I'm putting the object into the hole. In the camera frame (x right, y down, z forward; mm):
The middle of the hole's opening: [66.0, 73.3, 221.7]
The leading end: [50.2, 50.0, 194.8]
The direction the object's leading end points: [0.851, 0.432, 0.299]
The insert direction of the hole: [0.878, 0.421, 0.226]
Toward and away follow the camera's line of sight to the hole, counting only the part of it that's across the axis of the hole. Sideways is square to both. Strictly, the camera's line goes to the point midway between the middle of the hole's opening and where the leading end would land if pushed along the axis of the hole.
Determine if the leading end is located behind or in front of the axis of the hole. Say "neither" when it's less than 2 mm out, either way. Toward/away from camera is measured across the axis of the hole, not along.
in front
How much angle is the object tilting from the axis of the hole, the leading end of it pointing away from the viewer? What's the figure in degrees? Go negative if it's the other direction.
+4
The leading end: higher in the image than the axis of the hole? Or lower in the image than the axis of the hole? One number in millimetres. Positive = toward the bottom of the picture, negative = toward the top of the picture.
-10.6
